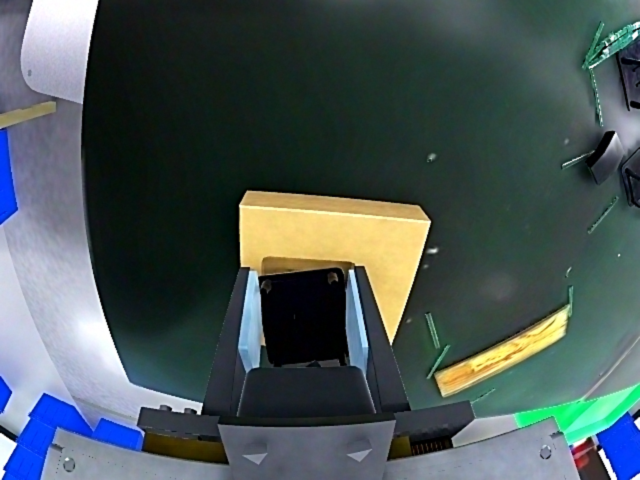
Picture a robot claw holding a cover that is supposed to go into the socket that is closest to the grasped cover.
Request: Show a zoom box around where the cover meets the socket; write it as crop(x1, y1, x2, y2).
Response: crop(230, 210, 400, 380)
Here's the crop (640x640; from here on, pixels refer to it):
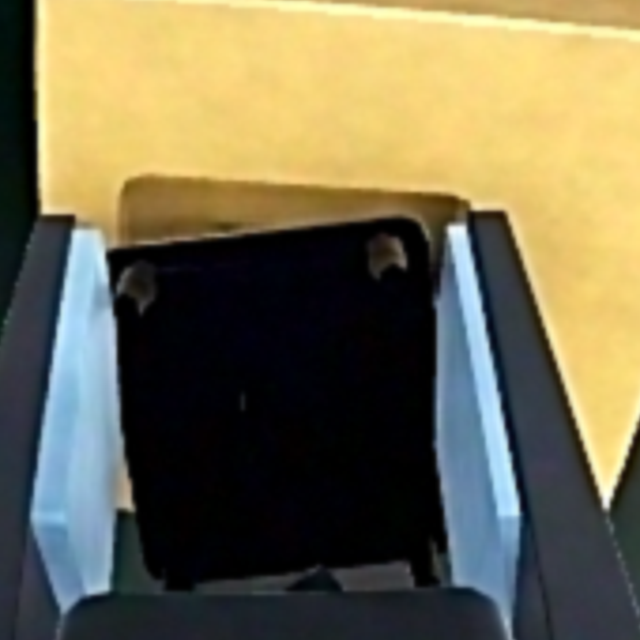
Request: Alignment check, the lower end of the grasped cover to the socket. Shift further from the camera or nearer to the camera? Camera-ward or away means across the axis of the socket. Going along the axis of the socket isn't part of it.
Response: Nearer
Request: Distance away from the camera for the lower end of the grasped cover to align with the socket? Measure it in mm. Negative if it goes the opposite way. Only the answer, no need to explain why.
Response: -1.8
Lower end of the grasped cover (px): (280, 404)
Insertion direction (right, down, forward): [-0.03, -0.48, 0.87]
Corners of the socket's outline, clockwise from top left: (117, 170), (479, 196), (423, 470), (121, 452)
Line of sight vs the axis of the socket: 40°
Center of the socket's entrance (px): (284, 337)
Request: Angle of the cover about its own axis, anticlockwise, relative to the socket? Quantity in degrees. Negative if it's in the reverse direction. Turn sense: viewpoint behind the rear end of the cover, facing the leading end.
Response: 11
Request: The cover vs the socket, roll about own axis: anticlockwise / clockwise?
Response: Anticlockwise
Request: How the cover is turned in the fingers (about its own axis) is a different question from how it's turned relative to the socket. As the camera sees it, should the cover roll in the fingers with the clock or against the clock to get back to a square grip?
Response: with the clock
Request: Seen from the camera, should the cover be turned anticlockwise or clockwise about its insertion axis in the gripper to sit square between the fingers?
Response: Clockwise
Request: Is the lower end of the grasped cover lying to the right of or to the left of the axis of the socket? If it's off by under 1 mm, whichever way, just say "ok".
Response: ok
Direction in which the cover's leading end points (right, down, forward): [-0.04, -0.07, 1.00]
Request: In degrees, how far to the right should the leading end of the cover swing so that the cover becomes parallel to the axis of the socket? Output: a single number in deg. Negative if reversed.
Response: 0
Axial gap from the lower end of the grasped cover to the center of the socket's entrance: 10.6 mm
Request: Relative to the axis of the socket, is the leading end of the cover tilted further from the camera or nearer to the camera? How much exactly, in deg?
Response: 25° further
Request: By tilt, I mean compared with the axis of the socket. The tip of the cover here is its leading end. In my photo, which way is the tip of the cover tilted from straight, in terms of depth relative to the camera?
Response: Away from the camera
